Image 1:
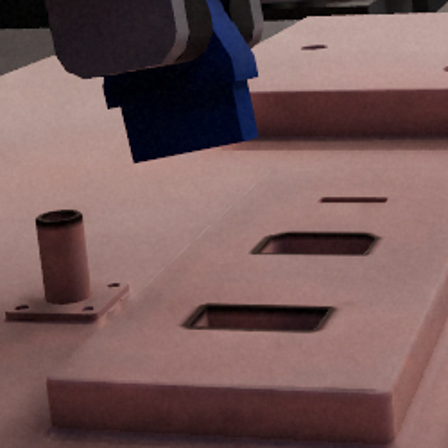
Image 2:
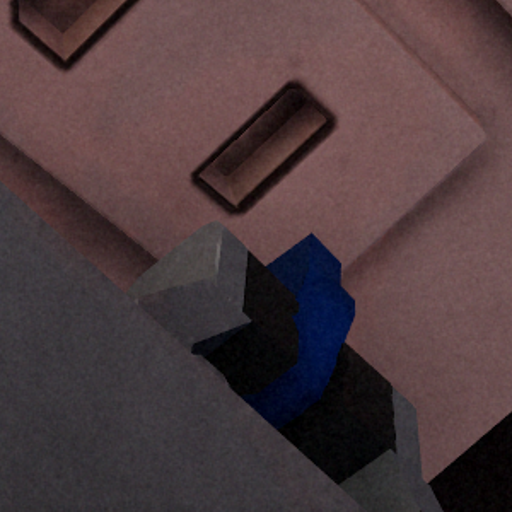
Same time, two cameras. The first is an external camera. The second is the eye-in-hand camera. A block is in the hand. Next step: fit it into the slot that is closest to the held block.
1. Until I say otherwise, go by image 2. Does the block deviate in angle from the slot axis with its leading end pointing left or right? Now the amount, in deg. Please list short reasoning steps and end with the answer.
Leading end at (278, 283)
20 mm back along its center line: (269, 370)
If it were straight, that would be at (304, 365)
The difference has a component of 34.8 px left
At about 8.0 px/mm, that's 34.8 / 8.0 = 4.4 mm
Its rear end leans asin(4.4 / 20) = 13° that way, so its leading end points right
Answer: 13° right
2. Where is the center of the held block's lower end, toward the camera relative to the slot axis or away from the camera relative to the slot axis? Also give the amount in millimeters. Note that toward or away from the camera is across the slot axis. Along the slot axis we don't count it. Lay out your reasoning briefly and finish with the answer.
Image 2: leading end at (278, 283), slot at (263, 149)
Image 1: leading end at (196, 150), slot at (258, 317)
Let g be the gap along the axis, d the offset away from image 2's camera, and s the offset to the right in image 2
s ≈ -4.2 mm
In image 2 it looks 17.9 mm out along the axis: 0.46 g + 0.89 d + 0.02 s = 17.9
In image 1 it looks 25.3 mm out along the axis: 0.94 g - 0.25 d - 0.25 s = 25.3
Solving: g = 27.4 mm, d = 6.0 mm
Answer: 6.0 mm away
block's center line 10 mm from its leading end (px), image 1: (181, 84)
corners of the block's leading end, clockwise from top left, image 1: (133, 163), (151, 158), (258, 137), (244, 142)
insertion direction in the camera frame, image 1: [0.06, 0.97, 0.25]
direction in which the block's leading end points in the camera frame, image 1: [0.21, 0.97, 0.09]
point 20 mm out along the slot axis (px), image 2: (286, 211)
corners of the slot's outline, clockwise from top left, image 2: (196, 177), (292, 86), (330, 122), (235, 210)
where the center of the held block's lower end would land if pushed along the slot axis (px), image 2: (248, 191)
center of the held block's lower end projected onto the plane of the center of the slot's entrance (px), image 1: (212, 324)
